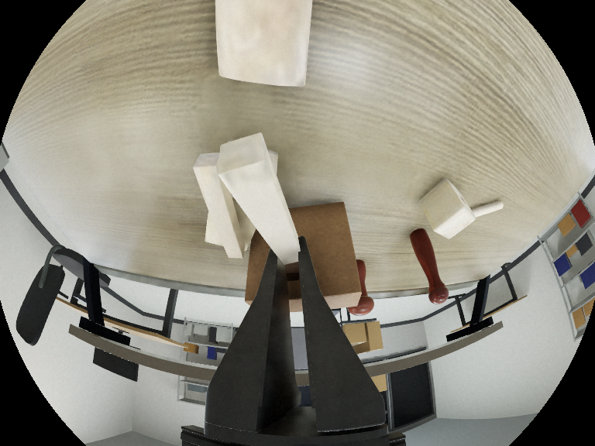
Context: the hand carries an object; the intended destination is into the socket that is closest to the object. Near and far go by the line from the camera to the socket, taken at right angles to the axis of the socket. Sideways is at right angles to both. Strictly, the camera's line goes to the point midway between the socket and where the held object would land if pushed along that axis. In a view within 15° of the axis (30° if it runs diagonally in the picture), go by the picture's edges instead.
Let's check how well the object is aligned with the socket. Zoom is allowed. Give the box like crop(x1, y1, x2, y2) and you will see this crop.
crop(240, 200, 370, 330)
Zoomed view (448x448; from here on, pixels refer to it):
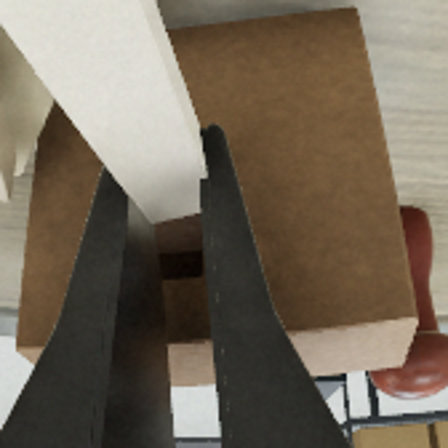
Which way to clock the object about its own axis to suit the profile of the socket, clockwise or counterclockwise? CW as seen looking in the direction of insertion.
clockwise
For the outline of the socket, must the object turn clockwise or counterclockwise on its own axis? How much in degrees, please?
8.3° clockwise
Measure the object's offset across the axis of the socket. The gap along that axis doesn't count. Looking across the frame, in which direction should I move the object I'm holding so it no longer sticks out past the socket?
To the left.
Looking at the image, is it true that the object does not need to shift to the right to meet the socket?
Yes
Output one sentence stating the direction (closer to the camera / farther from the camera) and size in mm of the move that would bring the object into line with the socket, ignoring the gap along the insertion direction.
Move it 3 mm farther from the camera.
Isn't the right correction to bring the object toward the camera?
No
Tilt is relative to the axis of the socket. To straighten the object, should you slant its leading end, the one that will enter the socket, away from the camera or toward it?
toward
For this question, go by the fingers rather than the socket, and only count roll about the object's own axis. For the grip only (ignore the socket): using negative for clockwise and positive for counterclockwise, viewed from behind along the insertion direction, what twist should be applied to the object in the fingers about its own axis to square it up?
-8.3°
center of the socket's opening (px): [161, 244]
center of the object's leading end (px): [178, 184]
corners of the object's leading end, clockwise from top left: [138, 161], [206, 145], [220, 208], [150, 224]
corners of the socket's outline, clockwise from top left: [123, 213], [201, 205], [203, 277], [121, 283]
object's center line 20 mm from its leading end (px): [151, 132]
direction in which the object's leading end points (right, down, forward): [0.14, 0.44, 0.89]
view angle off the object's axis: 20.2°
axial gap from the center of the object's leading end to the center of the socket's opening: 0.020 m
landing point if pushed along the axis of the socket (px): [201, 244]
